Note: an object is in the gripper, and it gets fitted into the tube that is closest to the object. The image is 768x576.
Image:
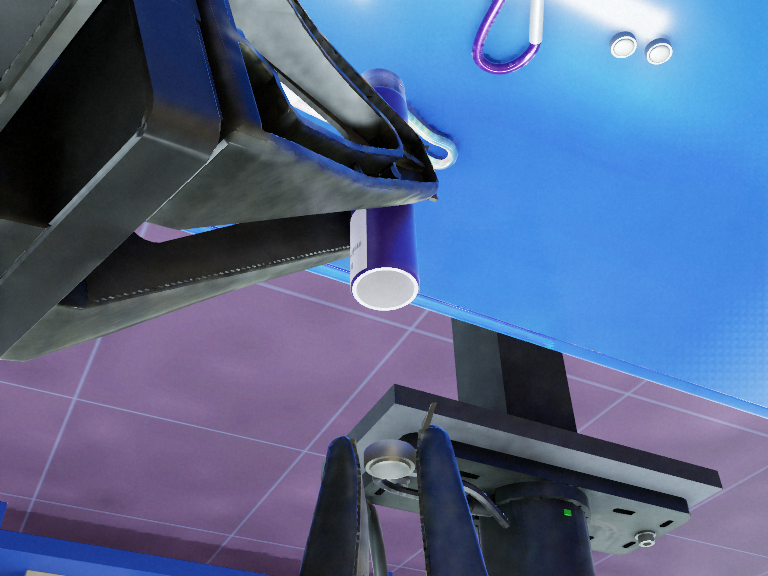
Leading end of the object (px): (389, 451)
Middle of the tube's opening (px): (385, 289)
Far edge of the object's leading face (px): (390, 463)
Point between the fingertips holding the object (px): (389, 446)
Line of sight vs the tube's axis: 50 degrees
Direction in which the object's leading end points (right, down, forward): [-0.02, -0.77, 0.64]
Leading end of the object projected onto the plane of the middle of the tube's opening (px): (387, 311)
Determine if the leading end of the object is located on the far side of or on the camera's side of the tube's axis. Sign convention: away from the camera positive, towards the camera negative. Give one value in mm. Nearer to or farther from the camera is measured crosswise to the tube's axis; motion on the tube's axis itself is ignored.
7
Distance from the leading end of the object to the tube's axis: 7 mm
